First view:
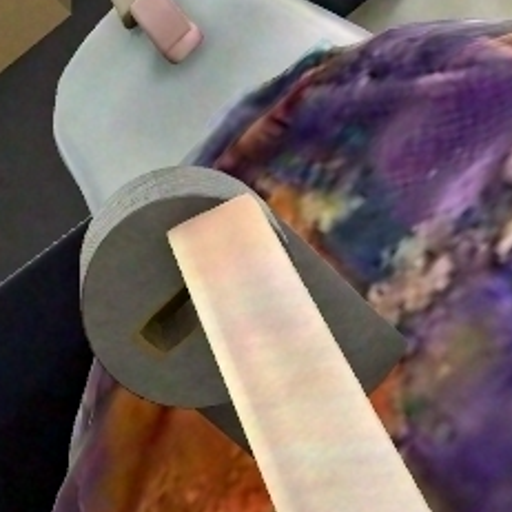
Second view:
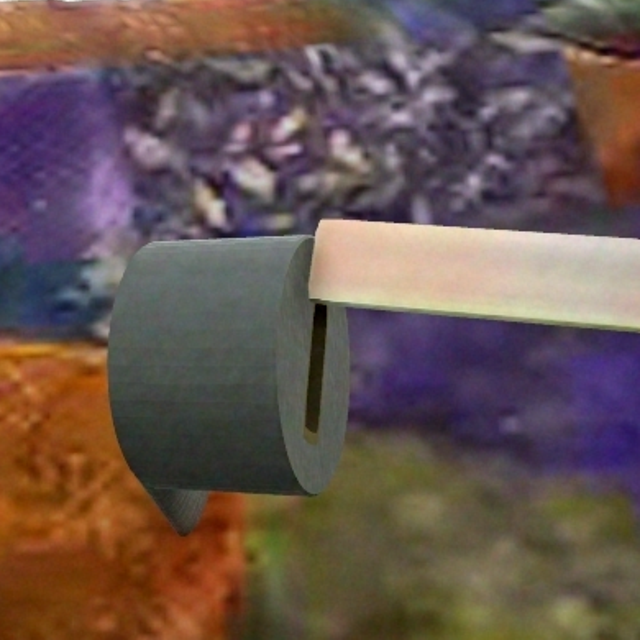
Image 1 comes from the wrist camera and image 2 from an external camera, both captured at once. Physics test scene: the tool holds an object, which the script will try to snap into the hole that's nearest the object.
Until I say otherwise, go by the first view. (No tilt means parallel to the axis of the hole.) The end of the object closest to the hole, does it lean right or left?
It leans left.
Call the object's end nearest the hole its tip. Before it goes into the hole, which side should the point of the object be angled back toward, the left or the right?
It should be angled back toward the right.
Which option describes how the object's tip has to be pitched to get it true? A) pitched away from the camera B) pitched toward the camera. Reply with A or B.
A
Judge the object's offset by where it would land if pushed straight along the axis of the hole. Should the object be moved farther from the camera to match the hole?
Yes
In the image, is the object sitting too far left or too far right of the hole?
Right
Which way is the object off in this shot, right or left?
It's off to the right.
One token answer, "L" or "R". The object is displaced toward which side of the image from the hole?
R
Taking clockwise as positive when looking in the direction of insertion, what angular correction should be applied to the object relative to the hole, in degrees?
-20°
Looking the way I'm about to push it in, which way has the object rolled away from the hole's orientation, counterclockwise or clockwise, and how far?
Clockwise, 20°.
